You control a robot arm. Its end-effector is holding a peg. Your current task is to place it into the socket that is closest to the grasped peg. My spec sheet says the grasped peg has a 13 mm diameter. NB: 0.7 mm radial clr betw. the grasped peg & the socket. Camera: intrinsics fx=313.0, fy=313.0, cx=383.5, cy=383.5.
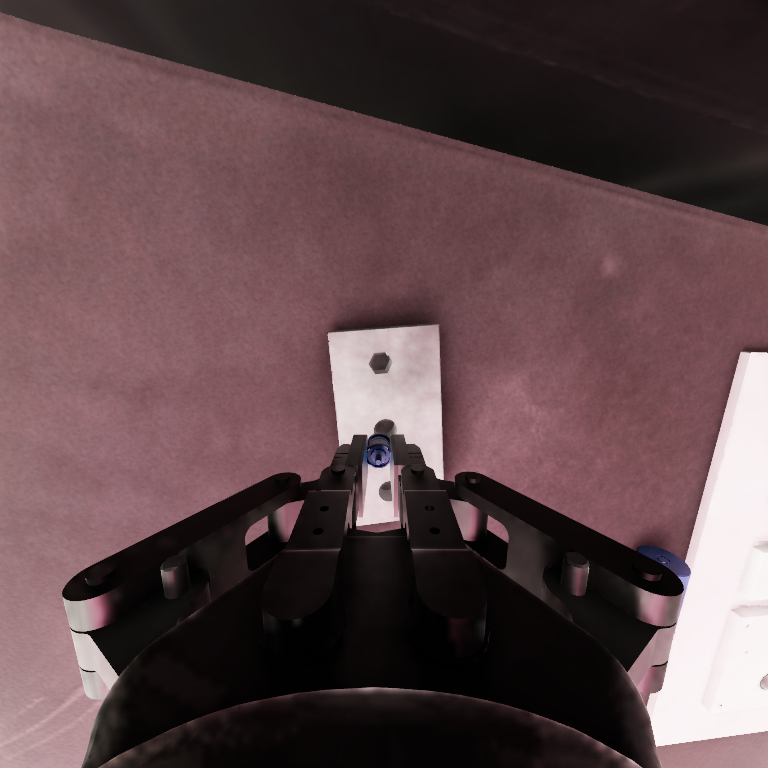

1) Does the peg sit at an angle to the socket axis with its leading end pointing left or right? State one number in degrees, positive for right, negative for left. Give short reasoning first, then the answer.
Leading end at [379, 443]
20 mm back along its center line: [378, 460]
If it were straight, that would be at [383, 460]
The difference has a component of 4.5 px left
At about 2.15 px/mm, that's 4.5 / 2.15 = 2.1 mm
Its tail end leans asin(2.1 / 20) = 6° that way, so its leading end points right
=> 6
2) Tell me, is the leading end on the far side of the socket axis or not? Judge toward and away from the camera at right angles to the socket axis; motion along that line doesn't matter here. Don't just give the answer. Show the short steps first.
Leading end at [379, 443], socket at [385, 430]
Gap along the axis ≈ 25.6 mm
Pushed straight in, it lands at [375, 427]
Its miss has a component of 5.7 px towards the camera
Scale that way ≈ 1.55 px/mm
Offset = 5.7 / 1.55 = 3.7 mm
=> no
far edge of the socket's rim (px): [388, 440]
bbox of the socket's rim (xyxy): [373, 419, 397, 441]
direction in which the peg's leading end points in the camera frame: [0.00, -0.19, 0.98]
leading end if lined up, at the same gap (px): [391, 447]
